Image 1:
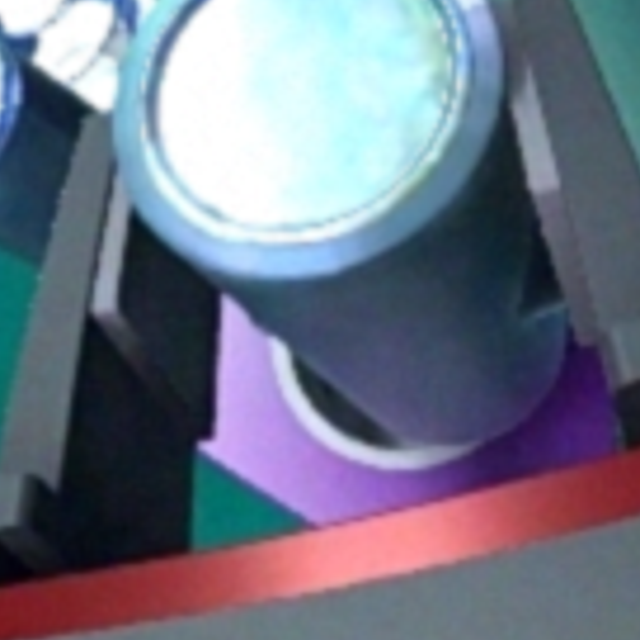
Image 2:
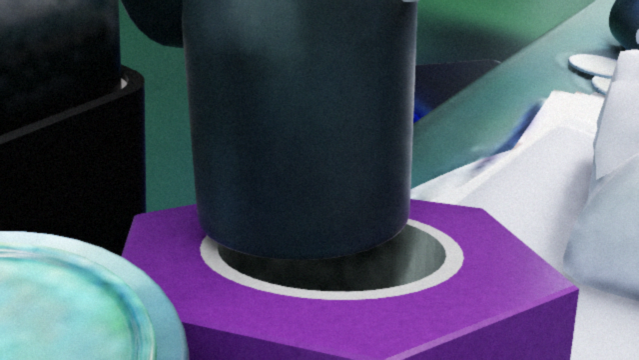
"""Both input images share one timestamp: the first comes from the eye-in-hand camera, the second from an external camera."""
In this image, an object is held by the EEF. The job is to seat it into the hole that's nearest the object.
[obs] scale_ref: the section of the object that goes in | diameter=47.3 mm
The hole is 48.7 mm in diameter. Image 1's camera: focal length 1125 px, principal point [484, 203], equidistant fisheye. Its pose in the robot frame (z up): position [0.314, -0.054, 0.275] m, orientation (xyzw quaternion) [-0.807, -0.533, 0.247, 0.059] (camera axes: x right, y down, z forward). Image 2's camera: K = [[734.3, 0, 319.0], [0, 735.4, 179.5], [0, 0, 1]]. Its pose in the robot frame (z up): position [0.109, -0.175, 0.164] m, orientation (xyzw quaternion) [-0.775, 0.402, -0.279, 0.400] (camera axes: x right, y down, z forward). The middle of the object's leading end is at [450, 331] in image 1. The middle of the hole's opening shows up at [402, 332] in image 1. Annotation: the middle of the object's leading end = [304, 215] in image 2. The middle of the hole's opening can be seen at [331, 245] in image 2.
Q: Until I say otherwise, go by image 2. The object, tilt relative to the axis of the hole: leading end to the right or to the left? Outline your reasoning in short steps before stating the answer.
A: Leading end at [304, 215]
30 mm back along its center line: [301, 85]
If it were straight, that would be at [307, 81]
The difference has a component of 5.4 px to the left
At about 4.71 px/mm, that's 5.4 / 4.71 = 1.1 mm
Its tail end leans asin(1.1 / 30) = 2° that way, so its leading end points to the right
Final answer: Right
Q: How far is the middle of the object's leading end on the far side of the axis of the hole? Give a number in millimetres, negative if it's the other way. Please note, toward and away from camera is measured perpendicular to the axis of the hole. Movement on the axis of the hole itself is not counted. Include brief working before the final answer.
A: Leading end at [304, 215], hole at [331, 245]
Gap along the axis ≈ 4.1 mm
Pushed straight in, it lands at [303, 232]
Its miss has a component of 12.8 px further from the camera
Scale that way ≈ 1.51 px/mm
Offset = 12.8 / 1.51 = 8.5 mm
Final answer: 8.5
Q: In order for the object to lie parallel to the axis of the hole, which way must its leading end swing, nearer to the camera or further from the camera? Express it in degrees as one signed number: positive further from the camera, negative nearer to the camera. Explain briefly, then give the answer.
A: Leading end at [304, 215]
30 mm back along its center line: [301, 85]
If it were straight, that would be at [307, 81]
The difference has a component of 2.3 px nearer to the camera
At about 0.63 px/mm, that's 2.3 / 0.63 = 3.7 mm
Its tail end leans asin(3.7 / 30) = 7° that way, so its leading end points further from the camera
Final answer: -7
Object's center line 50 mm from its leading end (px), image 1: [401, 251]
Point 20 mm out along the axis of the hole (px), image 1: [388, 316]
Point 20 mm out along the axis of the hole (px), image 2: [334, 155]
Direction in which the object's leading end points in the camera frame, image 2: [0.01, 0.93, 0.38]
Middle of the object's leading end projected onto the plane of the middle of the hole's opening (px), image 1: [452, 334]
